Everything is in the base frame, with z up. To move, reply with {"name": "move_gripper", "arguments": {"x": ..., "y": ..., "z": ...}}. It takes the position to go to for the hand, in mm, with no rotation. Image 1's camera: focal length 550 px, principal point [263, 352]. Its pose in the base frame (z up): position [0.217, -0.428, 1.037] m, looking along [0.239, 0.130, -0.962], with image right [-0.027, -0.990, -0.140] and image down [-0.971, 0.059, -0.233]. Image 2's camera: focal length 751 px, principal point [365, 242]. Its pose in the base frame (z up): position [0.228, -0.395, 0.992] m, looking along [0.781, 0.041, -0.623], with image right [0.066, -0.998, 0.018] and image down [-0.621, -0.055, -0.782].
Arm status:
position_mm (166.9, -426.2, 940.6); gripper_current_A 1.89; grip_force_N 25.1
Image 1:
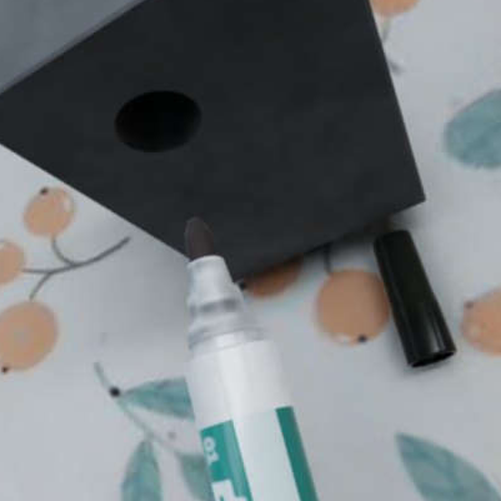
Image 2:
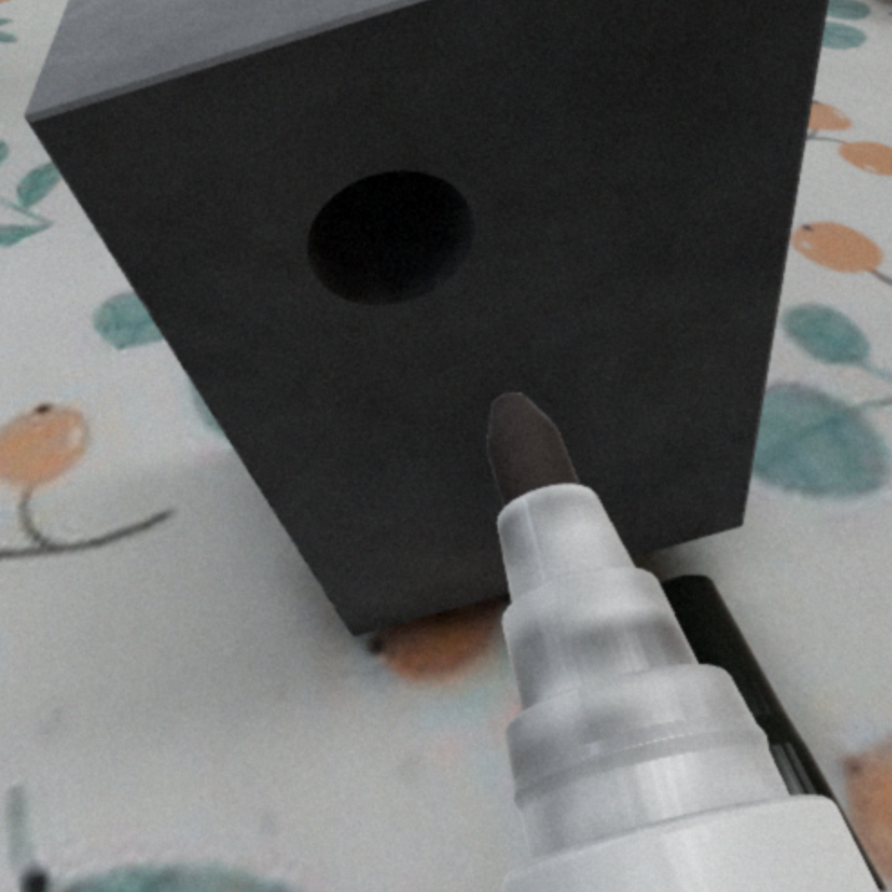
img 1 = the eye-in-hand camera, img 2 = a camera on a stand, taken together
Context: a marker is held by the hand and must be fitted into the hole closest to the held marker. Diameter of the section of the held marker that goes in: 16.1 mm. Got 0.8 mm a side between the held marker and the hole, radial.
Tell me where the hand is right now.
(166.9, -426.2, 940.6)
